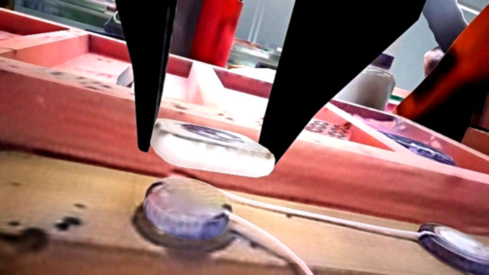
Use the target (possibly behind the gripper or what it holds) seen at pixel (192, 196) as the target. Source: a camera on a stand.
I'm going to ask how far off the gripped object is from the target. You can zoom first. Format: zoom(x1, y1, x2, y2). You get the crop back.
zoom(90, 85, 280, 275)
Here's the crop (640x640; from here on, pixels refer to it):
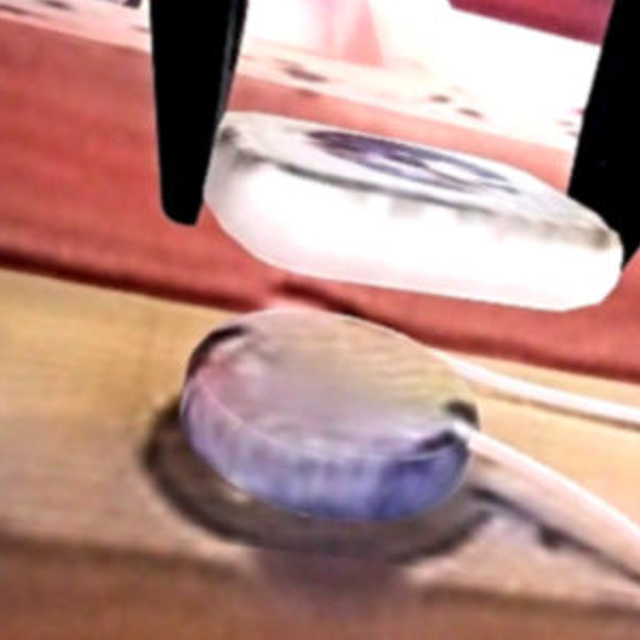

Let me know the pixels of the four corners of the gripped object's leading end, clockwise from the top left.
(183, 181), (497, 235), (622, 327), (239, 273)

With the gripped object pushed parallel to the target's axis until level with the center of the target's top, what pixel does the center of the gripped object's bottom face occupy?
(358, 378)

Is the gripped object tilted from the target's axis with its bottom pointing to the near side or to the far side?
near side

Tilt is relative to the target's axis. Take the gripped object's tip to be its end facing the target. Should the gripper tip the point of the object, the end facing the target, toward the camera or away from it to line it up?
Away from it

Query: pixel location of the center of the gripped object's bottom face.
(392, 251)

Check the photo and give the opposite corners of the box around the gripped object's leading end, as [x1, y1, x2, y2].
[183, 181, 622, 327]

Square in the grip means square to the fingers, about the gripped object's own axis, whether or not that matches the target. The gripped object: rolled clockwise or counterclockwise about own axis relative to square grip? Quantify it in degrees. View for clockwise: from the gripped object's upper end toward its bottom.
13.9° counterclockwise

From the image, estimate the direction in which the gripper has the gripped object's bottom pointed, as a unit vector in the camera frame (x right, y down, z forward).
[-0.26, 0.96, 0.14]

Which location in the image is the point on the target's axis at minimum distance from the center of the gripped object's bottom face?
(378, 247)

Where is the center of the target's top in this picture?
(344, 374)

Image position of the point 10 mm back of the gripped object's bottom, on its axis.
(414, 168)

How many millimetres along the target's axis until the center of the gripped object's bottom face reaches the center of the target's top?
16.8 mm

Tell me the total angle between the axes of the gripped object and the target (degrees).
8.1
